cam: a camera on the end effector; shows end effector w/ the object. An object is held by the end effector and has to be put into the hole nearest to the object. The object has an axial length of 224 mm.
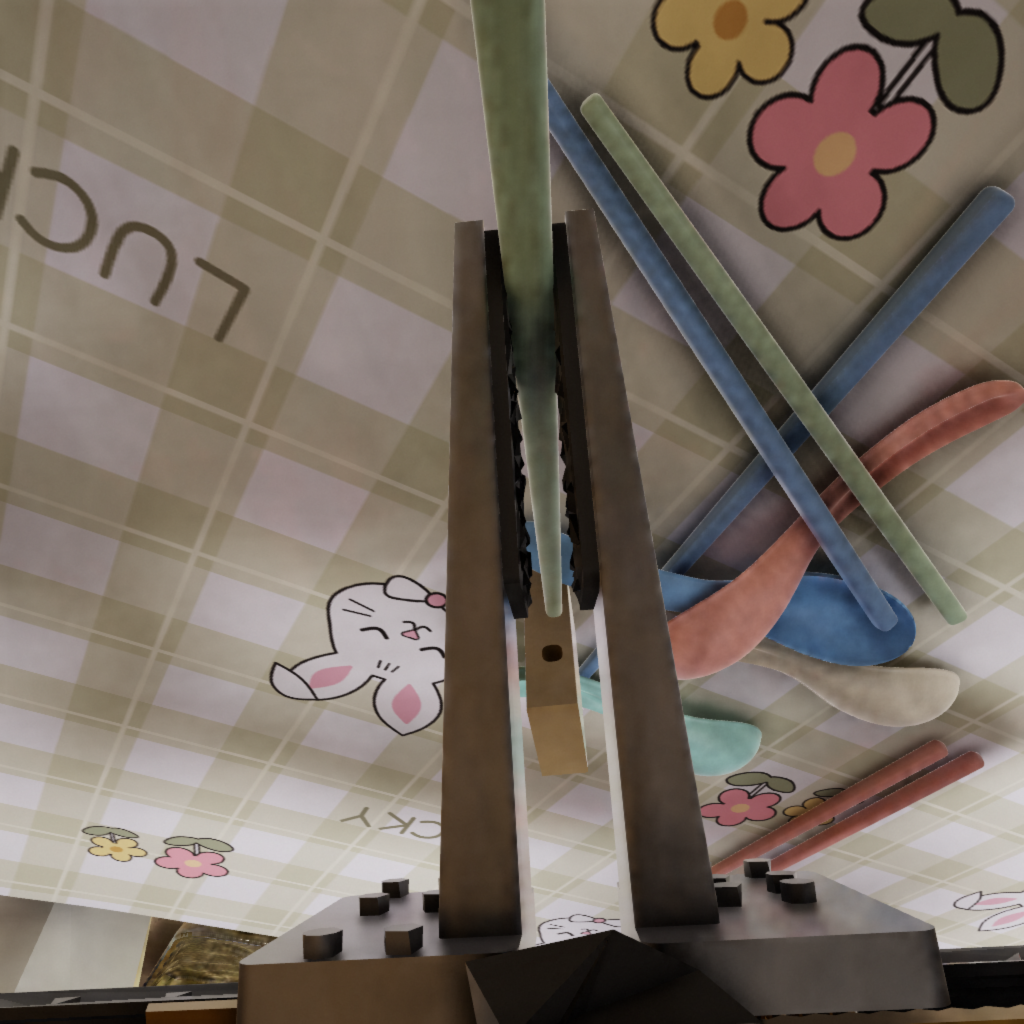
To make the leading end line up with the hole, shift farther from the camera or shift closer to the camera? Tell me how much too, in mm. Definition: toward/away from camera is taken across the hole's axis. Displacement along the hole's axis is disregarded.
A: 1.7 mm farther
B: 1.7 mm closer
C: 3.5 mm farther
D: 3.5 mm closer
B
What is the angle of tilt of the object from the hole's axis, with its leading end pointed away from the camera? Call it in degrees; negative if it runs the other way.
21
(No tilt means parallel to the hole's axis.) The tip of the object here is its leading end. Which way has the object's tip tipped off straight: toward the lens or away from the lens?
Away from the lens, by 21°.
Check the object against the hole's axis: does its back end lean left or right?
right
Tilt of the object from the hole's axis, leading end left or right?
left
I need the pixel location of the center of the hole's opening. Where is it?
[552, 653]
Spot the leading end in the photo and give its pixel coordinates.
[553, 610]
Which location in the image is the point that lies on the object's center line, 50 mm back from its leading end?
[548, 537]
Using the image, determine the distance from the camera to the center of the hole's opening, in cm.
23.5 cm
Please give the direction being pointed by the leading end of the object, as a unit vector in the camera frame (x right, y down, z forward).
[0.08, 0.46, 0.88]
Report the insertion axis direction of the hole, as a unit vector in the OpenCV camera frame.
[0.15, 0.74, 0.66]
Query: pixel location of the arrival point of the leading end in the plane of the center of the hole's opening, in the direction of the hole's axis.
[560, 647]
